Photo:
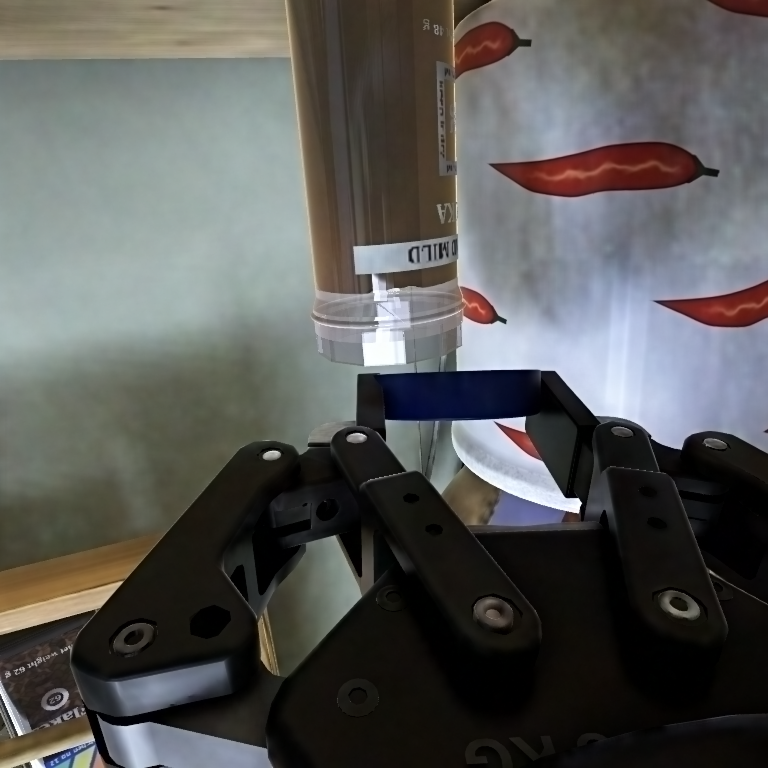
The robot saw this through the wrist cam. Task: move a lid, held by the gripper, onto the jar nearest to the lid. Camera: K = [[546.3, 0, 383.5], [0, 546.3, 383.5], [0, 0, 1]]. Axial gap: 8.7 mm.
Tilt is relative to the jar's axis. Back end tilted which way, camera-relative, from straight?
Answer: Toward the camera.
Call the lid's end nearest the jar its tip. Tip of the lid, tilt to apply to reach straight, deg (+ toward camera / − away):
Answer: 19°
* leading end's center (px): (454, 372)
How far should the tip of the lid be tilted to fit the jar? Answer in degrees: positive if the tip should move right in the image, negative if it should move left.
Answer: -2°
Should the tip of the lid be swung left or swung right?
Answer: It should be swung left.
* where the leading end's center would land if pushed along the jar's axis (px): (453, 344)
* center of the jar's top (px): (390, 344)
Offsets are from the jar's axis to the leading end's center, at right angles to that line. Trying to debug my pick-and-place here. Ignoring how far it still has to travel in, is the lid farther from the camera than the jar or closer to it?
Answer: Closer
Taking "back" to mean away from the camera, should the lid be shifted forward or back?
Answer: back
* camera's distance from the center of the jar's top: 16.9 cm
